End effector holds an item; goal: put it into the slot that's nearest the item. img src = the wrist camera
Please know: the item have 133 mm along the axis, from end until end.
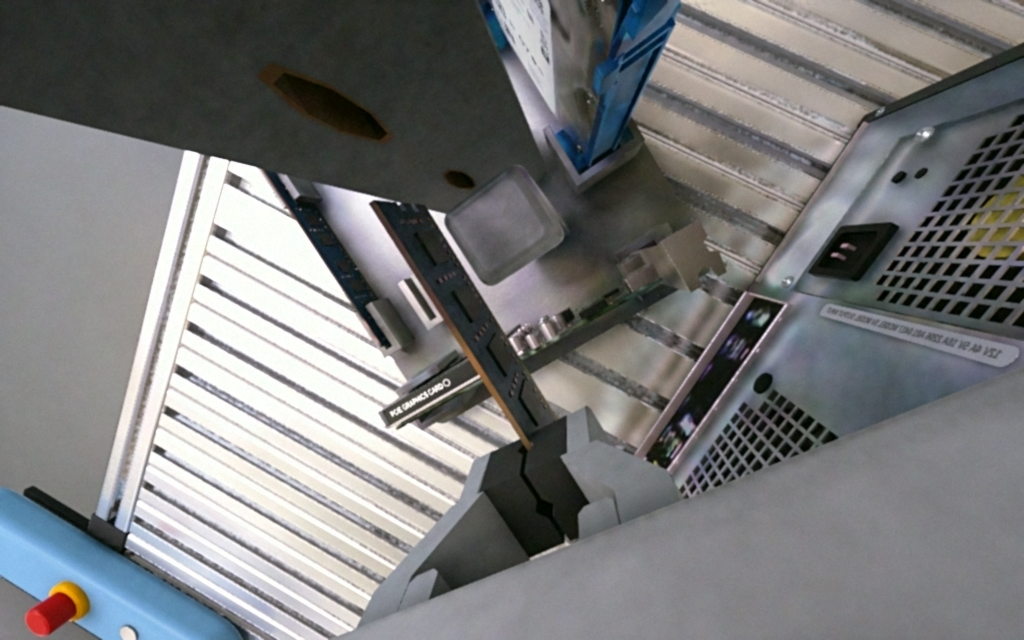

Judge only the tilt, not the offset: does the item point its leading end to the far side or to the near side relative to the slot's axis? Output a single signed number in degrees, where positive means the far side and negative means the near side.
-5

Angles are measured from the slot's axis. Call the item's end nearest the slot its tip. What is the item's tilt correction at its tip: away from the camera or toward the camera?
The tip needs 5° away from the camera.

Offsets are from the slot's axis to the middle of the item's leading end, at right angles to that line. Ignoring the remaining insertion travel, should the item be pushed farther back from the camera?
No.

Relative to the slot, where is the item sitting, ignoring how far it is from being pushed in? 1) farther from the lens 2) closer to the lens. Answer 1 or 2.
1

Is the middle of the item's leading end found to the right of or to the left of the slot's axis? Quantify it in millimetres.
0.3 mm right

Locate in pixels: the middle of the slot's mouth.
[341, 114]

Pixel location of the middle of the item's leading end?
[401, 204]

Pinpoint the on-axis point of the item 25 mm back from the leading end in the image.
[459, 296]

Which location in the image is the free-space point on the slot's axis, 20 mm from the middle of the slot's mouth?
[399, 203]

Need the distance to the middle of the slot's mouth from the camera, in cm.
9.2 cm

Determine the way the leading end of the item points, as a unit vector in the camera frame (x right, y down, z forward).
[-0.52, -0.84, -0.15]

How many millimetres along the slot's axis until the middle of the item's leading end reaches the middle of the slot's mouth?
15.7 mm

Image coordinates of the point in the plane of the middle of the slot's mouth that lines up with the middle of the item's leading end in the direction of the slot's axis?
[363, 145]

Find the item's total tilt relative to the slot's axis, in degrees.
5
